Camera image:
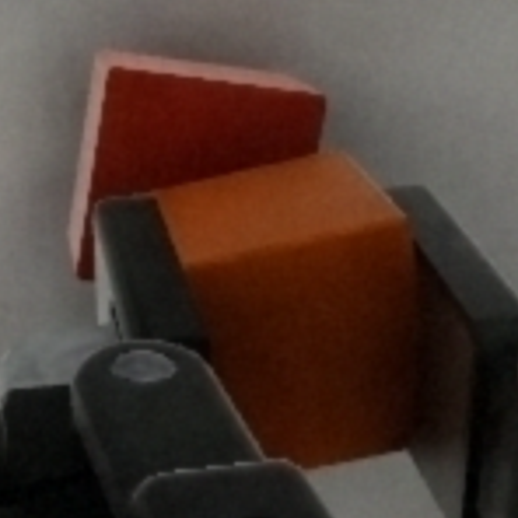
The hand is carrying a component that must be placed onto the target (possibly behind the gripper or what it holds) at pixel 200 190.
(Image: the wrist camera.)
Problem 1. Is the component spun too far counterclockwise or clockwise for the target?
Counterclockwise

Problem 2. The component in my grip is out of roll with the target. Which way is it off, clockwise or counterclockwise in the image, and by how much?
Counterclockwise, by 21°.

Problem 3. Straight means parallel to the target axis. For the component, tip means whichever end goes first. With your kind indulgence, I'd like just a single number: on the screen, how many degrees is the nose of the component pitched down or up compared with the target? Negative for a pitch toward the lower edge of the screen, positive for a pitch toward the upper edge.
+7°

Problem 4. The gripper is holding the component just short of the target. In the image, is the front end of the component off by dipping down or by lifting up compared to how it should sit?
up

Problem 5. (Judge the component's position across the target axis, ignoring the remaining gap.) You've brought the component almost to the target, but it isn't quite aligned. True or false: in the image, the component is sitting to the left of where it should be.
False

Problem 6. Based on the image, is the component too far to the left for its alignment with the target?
No

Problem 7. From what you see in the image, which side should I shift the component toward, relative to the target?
The left

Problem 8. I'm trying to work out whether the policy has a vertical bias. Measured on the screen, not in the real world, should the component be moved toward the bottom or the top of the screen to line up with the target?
Top

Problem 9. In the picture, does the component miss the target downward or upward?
It misses downward in the picture.

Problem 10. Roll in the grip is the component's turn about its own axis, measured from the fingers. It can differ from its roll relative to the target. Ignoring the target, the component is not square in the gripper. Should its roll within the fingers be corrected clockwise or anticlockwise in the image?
Clockwise

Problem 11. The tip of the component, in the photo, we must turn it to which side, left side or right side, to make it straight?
right

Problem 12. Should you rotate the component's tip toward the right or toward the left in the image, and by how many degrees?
Toward the right, 3°
